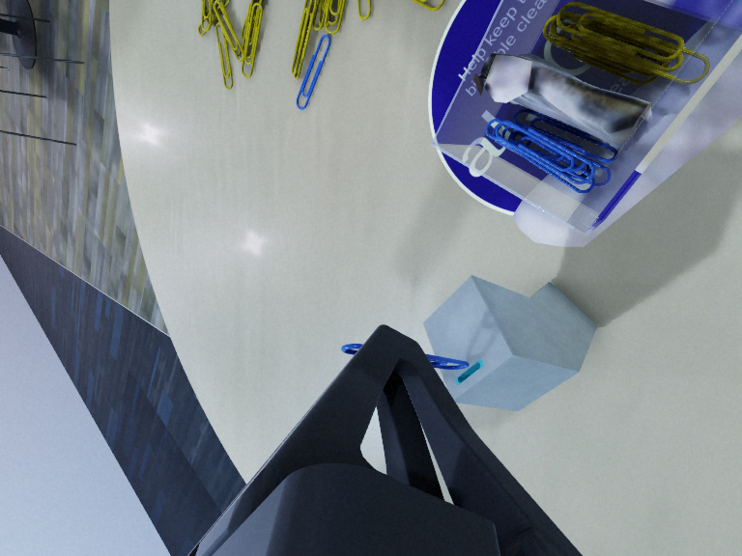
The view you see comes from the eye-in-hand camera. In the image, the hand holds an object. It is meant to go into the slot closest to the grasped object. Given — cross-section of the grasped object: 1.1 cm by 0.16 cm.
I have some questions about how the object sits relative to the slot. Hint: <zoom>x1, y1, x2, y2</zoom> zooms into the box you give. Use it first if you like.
<zoom>400, 320, 500, 420</zoom>
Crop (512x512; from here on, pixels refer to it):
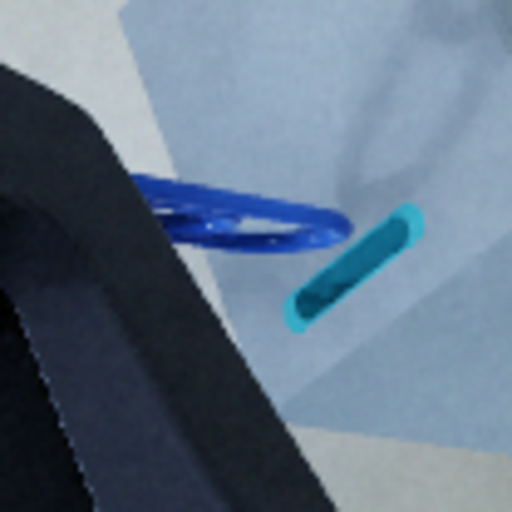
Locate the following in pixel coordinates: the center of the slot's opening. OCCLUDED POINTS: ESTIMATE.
[351, 269]
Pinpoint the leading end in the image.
[327, 238]
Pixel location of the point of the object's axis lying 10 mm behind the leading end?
[225, 221]
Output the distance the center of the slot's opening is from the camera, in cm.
14.7 cm
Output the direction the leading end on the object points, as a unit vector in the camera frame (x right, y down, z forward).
[0.82, 0.24, 0.52]
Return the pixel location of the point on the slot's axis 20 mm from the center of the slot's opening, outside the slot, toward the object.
[140, 226]
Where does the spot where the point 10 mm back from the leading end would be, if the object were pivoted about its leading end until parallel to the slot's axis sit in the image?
[224, 217]
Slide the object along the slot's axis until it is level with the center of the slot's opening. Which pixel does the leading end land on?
[346, 243]
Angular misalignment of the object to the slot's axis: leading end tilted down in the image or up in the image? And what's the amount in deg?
up, 2°
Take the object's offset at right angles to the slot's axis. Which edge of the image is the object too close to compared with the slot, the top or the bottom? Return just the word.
top
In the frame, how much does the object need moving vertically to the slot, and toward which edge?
1.7 mm, toward the bottom edge
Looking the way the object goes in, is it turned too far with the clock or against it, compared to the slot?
With it
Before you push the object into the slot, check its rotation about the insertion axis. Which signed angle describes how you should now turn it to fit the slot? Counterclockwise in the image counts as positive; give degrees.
+24°
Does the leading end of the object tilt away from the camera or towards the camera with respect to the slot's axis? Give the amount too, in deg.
away, 1°
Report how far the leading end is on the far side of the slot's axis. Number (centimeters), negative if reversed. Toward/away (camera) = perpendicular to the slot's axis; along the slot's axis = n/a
0.08
